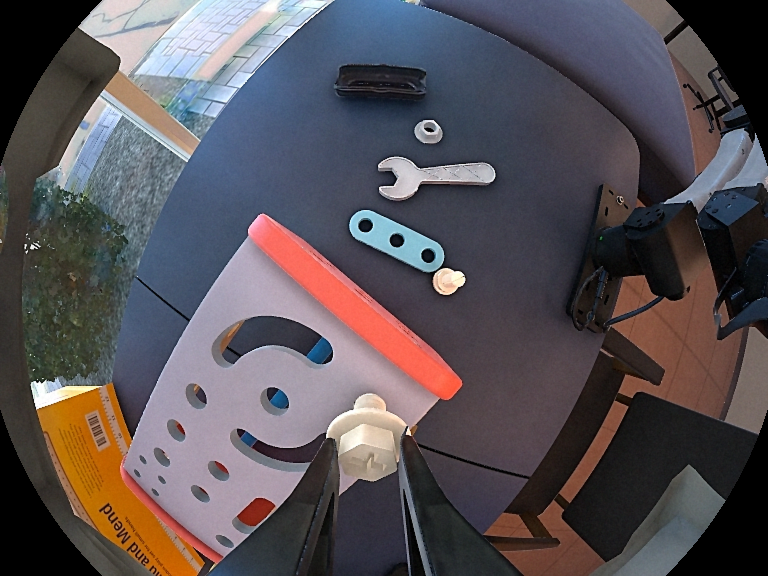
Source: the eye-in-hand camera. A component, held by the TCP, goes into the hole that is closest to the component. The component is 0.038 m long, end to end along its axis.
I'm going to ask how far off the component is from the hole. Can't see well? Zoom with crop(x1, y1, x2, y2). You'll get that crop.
crop(270, 320, 430, 480)
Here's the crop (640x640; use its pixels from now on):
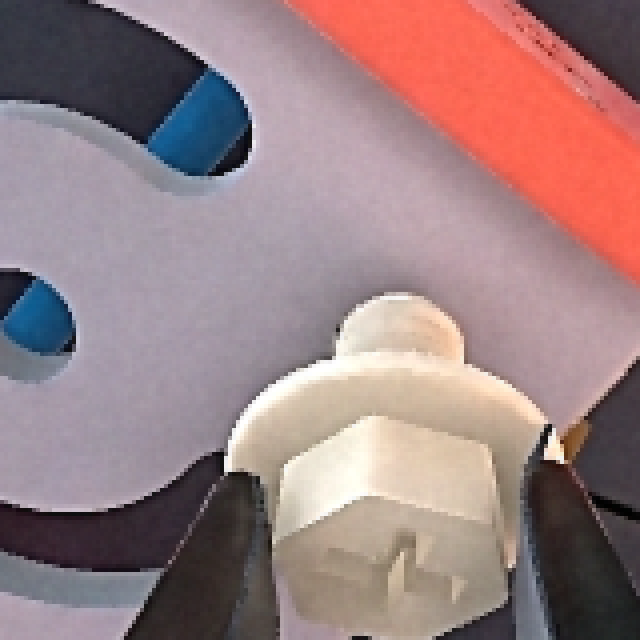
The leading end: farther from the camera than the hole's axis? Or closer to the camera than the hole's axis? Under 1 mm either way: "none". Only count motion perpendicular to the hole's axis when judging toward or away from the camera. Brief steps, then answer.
Leading end at (397, 333), hole at (395, 355)
Gap along the axis ≈ 2.0 mm
Pushed straight in, it lands at (397, 327)
Its miss has a component of 28.2 px closer to the camera
Scale that way ≈ 7.58 px/mm
Offset = 28.2 / 7.58 = 3.7 mm
Answer: Closer
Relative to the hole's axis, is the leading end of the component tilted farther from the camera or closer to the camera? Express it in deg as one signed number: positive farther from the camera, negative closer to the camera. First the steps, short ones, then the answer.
Leading end at (397, 333)
30 mm back along its center line: (390, 515)
If it were straight, that would be at (387, 453)
The difference has a component of 66.3 px farther from the camera
At about 8.91 px/mm, that's 66.3 / 8.91 = 7.4 mm
Its tail end leans asin(7.4 / 30) = 14° that way, so its leading end points closer to the camera
Answer: -14
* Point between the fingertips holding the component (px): (395, 506)
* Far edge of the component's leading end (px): (393, 375)
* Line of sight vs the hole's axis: 24 degrees
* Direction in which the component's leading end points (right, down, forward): [-0.02, -0.22, 0.97]
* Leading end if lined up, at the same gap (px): (395, 361)
